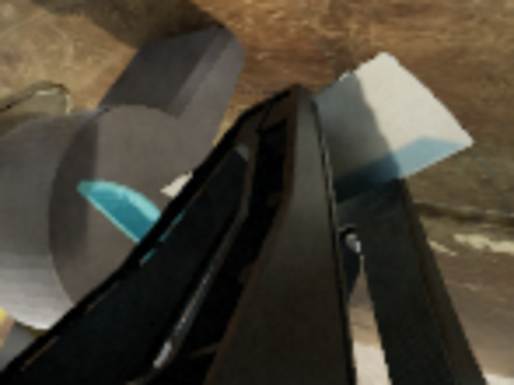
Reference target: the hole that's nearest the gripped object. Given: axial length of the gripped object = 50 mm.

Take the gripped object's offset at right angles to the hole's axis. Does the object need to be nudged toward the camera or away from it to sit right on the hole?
Toward it
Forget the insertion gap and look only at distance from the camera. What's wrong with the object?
Too far from the camera.
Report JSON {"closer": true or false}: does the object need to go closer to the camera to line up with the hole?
{"closer": true}
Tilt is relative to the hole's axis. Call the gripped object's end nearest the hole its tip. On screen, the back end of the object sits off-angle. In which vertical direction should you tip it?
Down
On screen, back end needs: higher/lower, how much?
Lower, 21°
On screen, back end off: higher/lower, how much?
Higher, 21°
